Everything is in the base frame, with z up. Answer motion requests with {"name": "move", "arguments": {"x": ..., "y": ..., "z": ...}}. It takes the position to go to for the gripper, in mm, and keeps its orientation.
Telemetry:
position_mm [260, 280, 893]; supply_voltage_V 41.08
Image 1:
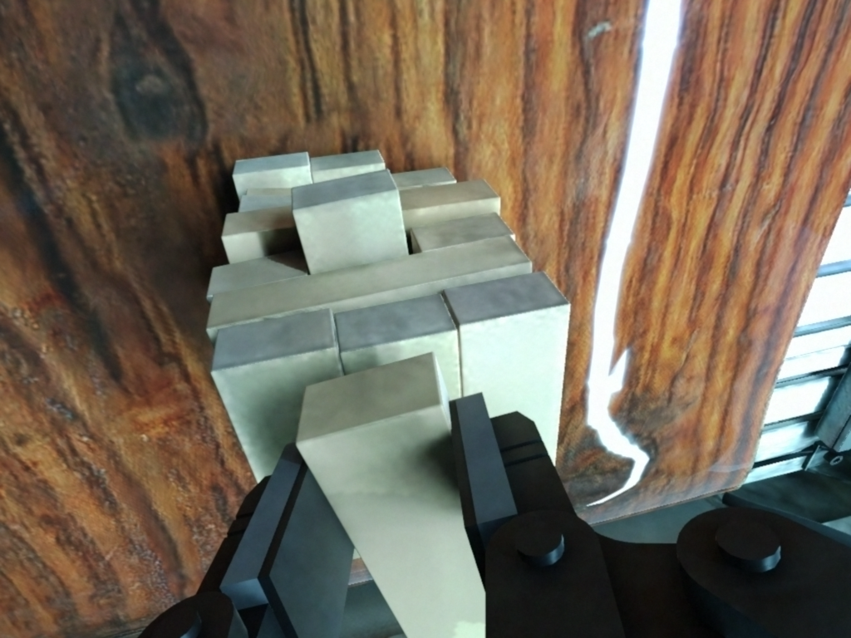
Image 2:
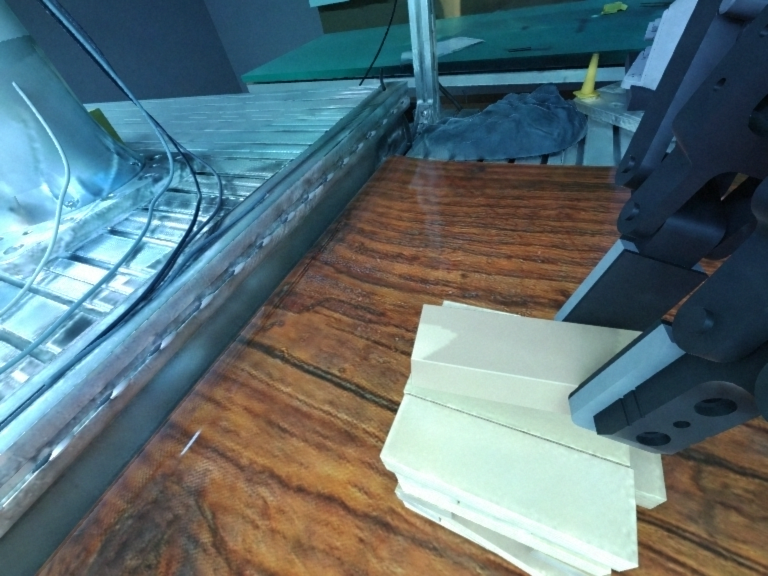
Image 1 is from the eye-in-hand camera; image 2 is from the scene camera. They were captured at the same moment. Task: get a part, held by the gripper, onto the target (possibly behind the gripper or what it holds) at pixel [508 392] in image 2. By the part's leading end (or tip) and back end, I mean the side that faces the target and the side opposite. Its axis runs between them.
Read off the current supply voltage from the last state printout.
41.08 V
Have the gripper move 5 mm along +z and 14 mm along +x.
{"name": "move", "arguments": {"x": 274, "y": 280, "z": 898}}
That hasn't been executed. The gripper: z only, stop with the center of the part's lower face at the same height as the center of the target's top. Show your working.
Now at [260, 280, 893]
Move by [0, 0, -14]
x: 260 + 0 = 260
y: 280 + 0 = 280
z: 893 - 14 = 879
Answer: {"name": "move", "arguments": {"x": 260, "y": 280, "z": 879}}
